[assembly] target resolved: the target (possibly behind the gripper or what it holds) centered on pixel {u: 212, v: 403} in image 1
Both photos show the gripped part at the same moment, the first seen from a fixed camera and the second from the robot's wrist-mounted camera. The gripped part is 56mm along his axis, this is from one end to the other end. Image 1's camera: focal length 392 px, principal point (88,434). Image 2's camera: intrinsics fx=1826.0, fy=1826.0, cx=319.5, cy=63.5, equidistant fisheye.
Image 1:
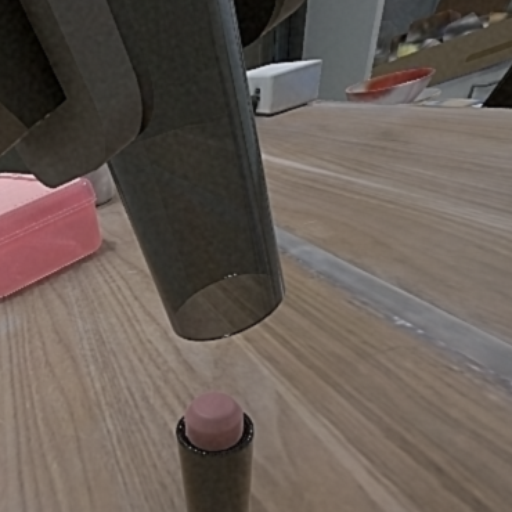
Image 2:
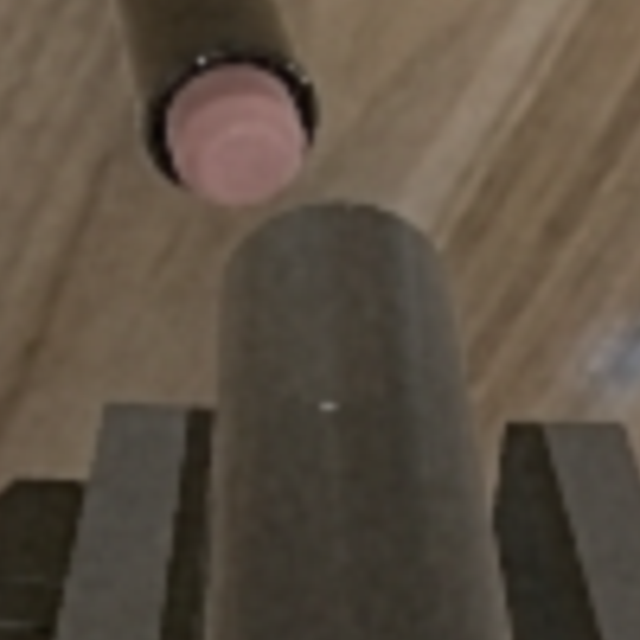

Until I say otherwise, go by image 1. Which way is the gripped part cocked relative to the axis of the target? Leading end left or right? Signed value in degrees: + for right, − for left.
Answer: +13
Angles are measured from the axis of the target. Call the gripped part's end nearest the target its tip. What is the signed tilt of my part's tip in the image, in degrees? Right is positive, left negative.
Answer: 13°
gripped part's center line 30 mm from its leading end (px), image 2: (350,545)
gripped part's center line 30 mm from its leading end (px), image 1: (164,100)
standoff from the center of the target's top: 20 mm
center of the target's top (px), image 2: (245,168)
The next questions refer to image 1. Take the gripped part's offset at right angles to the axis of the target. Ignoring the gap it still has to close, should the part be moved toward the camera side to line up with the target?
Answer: Yes
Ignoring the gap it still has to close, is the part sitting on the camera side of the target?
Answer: No
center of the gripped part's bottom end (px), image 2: (334,307)
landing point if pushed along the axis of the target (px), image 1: (225,395)
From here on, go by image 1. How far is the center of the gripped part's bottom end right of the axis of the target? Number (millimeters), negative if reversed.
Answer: +3
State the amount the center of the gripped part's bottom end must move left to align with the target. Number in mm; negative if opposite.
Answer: +3
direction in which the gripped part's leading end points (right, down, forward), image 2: [-0.03, -0.39, 0.92]
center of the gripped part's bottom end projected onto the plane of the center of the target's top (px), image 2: (285,166)
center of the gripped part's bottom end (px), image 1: (224,305)
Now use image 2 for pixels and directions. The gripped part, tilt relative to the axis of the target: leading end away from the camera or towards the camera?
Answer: away
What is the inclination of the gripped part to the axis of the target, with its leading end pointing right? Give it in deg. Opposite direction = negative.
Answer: +8
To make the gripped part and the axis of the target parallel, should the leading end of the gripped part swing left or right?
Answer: left
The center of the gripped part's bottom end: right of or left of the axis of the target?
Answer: right
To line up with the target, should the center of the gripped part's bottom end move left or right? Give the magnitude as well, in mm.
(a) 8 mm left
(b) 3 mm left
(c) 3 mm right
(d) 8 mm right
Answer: b
